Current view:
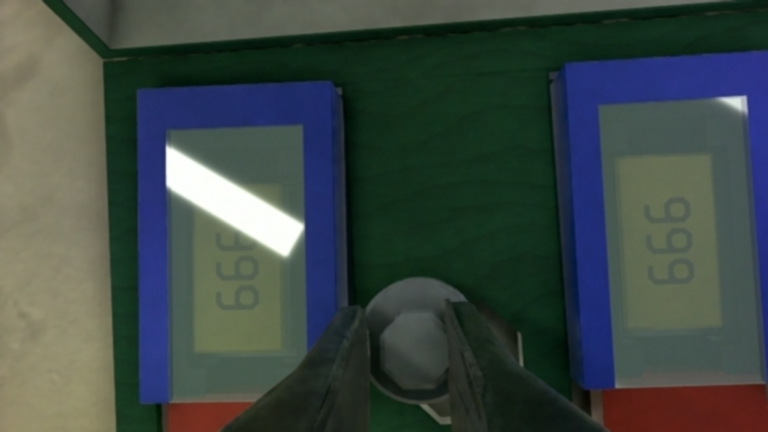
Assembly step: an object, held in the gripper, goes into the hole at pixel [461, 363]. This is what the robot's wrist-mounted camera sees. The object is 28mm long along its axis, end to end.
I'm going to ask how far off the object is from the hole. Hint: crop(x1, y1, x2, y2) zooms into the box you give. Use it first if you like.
crop(240, 72, 600, 432)
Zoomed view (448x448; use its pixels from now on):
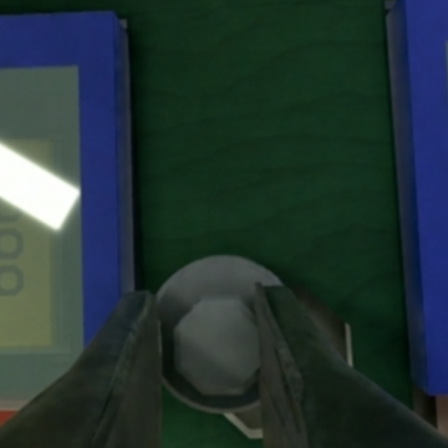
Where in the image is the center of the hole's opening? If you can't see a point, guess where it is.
[276, 362]
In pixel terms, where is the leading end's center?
[224, 327]
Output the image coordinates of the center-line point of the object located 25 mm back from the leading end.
[221, 345]
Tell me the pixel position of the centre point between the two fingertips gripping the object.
[216, 276]
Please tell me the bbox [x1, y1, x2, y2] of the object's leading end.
[152, 254, 297, 400]
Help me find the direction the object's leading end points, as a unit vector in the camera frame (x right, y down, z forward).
[0.07, 0.05, 1.00]
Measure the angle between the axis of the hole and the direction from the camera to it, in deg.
8°
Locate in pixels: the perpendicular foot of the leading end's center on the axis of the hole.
[278, 373]
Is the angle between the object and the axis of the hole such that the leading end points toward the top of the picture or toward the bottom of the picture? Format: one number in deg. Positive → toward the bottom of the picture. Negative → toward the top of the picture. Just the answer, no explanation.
0
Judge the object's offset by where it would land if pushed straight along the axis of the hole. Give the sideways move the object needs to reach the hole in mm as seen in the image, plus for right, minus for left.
+10 mm
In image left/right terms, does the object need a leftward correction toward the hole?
No
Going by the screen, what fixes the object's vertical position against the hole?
Bring it lower
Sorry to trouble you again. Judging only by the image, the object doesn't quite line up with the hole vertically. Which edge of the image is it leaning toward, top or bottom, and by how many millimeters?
Top, 8 mm
